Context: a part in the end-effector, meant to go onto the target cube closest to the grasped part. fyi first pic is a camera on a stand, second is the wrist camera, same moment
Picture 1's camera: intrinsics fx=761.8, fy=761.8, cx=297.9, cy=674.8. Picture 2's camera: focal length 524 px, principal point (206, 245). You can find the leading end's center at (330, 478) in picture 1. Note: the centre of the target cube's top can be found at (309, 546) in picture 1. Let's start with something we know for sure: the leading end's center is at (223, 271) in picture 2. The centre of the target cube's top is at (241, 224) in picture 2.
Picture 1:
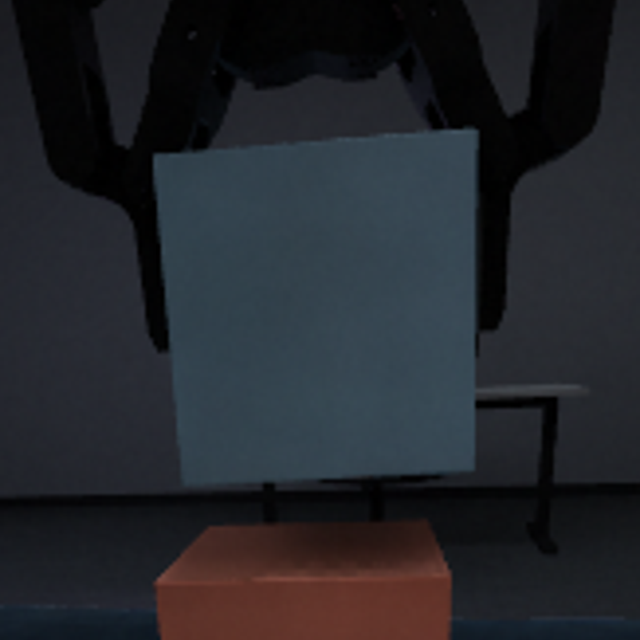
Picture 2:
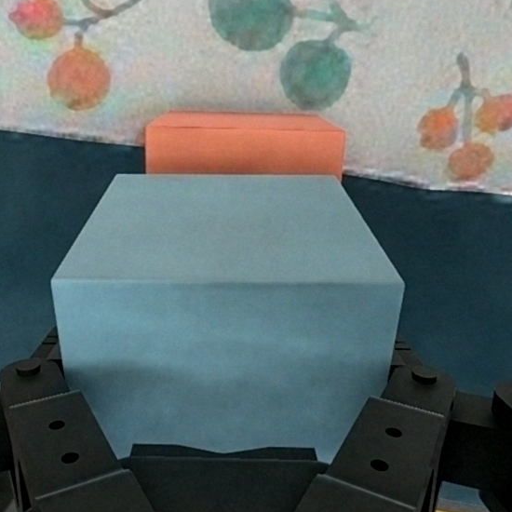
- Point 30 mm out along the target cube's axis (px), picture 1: (305, 431)
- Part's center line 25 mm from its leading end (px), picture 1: (326, 384)
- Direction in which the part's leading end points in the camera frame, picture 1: [0.05, 0.97, 0.25]
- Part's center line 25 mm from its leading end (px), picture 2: (223, 311)
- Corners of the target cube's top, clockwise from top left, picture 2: (143, 124), (348, 130), (328, 315), (146, 308)
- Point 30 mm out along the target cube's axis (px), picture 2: (242, 251)
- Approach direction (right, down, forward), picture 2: [0.05, -0.31, 0.95]
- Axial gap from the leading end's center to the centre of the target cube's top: 16.2 mm
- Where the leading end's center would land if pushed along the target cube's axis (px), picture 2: (224, 255)
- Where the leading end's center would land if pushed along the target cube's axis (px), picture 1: (331, 536)
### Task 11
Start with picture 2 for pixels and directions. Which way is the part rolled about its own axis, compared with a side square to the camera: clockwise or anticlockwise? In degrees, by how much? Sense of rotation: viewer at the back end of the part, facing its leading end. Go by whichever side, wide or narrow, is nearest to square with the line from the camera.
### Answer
0°
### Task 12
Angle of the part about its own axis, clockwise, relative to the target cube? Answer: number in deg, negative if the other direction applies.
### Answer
-1
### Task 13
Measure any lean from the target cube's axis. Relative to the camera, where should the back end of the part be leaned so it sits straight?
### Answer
Toward the camera
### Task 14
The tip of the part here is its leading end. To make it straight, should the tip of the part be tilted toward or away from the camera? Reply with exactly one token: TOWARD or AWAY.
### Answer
AWAY
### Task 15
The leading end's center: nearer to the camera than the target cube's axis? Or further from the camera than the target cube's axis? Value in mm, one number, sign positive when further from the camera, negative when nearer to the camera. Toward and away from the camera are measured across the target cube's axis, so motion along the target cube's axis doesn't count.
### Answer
+12.0
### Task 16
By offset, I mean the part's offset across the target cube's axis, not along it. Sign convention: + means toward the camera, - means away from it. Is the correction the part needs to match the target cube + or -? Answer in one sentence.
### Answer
The correction is +.
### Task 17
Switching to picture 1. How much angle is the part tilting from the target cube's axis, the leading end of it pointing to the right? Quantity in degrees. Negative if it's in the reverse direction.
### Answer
0
